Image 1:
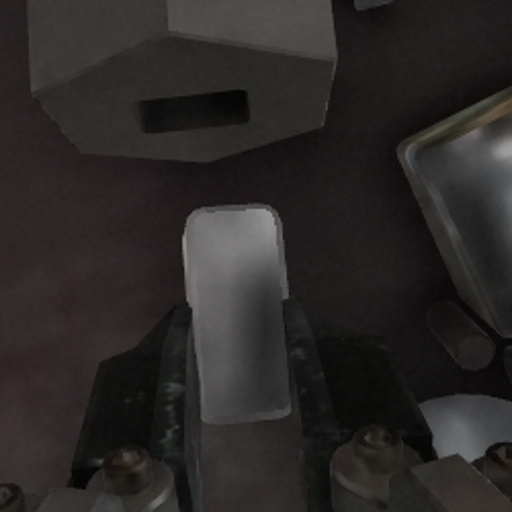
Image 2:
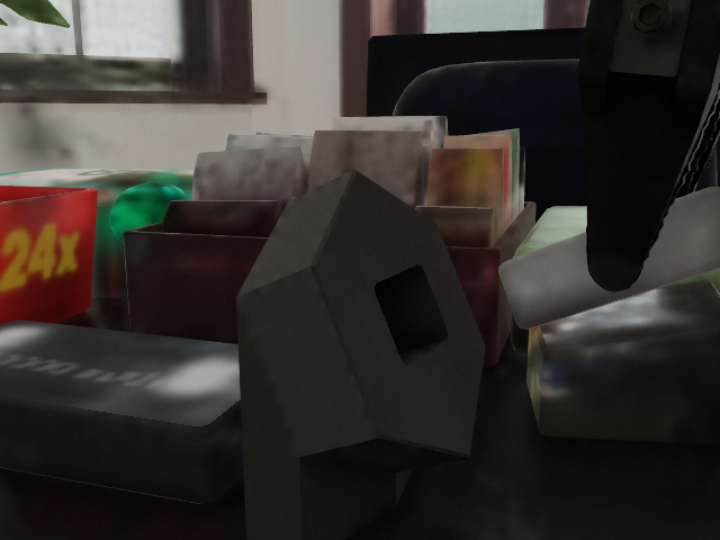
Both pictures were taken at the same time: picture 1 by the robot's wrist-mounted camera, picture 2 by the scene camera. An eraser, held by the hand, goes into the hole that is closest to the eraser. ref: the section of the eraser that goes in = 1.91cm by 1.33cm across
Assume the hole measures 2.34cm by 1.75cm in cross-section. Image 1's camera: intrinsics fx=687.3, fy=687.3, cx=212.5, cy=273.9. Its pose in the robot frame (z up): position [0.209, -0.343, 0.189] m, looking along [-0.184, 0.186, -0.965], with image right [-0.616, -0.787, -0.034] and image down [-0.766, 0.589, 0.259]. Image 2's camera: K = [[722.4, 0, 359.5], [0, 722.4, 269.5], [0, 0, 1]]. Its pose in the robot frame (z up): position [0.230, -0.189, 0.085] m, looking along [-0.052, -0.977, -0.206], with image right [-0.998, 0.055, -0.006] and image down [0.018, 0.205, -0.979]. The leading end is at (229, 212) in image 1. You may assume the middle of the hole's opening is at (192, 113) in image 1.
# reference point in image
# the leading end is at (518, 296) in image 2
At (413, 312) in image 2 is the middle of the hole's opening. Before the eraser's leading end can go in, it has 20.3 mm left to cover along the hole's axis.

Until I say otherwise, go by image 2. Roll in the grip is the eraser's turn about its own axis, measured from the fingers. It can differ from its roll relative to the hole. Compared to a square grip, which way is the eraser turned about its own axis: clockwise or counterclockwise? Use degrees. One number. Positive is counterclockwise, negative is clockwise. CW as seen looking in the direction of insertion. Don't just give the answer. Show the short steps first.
Across its leading end, its midline runs from (507, 265) to (528, 328)
Square in the fingers, that would run from (505, 265) to (530, 327)
So it's rolled about 8° clockwise
=> -8

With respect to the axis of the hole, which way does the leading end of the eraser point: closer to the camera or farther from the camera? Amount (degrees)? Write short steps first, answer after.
If it were straight, the eraser would be seen about 70° from end-on
It's seen about 70° from end-on
Its back end leans 70 - 70 = 0°
=> 0 deg

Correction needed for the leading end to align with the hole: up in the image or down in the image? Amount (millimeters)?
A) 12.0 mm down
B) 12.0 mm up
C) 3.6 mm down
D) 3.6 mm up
D

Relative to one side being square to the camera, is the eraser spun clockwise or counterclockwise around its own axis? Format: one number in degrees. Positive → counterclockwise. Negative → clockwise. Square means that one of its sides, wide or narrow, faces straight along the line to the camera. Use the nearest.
-3

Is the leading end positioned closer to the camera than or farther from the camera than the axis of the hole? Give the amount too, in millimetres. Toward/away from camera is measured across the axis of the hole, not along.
6.0 mm farther

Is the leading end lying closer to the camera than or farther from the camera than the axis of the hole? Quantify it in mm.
6.0 mm farther

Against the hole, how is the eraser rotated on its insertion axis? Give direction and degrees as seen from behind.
Clockwise 10°

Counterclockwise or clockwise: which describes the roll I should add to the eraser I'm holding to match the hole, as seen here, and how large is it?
Counterclockwise, 10°.
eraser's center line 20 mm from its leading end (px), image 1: (237, 309)
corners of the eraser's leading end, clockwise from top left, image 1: (190, 205), (275, 200), (264, 218), (186, 222)
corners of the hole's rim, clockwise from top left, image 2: (371, 285), (421, 263), (450, 336), (405, 369)
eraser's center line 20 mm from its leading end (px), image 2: (615, 263)
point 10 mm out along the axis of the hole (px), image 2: (455, 298)
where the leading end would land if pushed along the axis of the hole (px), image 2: (431, 324)
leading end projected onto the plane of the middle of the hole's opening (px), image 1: (220, 118)

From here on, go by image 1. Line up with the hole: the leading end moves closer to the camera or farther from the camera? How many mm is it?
3.9 mm closer

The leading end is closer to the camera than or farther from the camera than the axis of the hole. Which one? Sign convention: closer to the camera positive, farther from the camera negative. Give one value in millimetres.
-3.9
